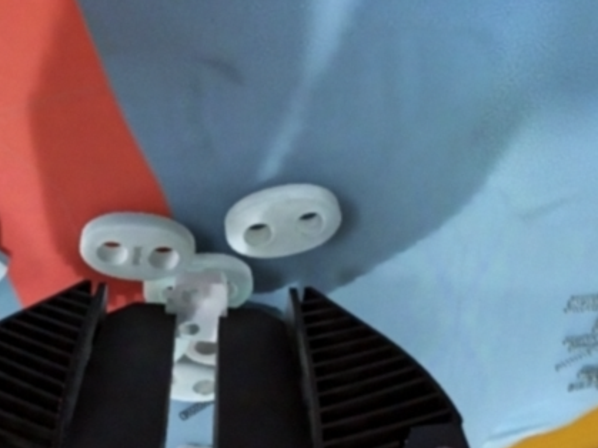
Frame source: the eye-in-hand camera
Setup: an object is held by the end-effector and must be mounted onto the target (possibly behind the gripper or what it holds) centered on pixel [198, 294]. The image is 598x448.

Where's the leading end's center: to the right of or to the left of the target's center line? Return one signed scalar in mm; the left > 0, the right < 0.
0.4
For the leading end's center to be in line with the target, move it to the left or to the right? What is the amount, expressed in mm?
Right, 0.4 mm
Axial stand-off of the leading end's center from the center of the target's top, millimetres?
1.9 mm
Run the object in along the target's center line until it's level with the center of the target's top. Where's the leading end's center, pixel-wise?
(196, 294)
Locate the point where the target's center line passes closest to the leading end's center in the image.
(198, 300)
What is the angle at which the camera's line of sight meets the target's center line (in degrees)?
46°
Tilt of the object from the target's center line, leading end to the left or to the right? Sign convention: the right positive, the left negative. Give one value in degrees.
4
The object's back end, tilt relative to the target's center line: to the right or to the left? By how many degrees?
Left, 4°
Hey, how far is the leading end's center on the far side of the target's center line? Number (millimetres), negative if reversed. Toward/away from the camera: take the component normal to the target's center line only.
0.2
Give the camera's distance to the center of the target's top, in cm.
15.0 cm
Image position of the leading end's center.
(196, 301)
